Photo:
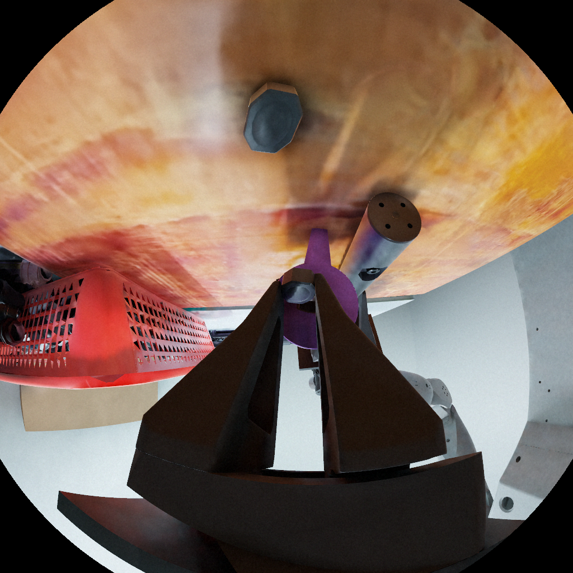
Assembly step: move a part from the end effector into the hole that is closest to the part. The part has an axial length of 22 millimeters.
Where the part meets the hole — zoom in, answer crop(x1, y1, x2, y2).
crop(220, 240, 340, 360)
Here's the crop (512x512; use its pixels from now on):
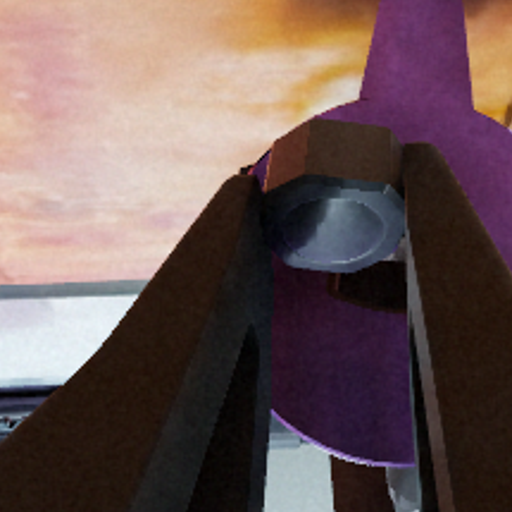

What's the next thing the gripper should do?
Tilt the part's back end 8° to the left and 10° toward the bottom of the picture, pivoting on its leading end. Move the part 9 mm to the right and 3 mm toward the bottom of the picture. Then slide it straight in.
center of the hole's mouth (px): (404, 273)
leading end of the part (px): (321, 245)
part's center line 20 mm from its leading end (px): (346, 162)
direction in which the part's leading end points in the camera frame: [-0.08, 0.42, 0.90]
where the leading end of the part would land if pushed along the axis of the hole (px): (322, 252)
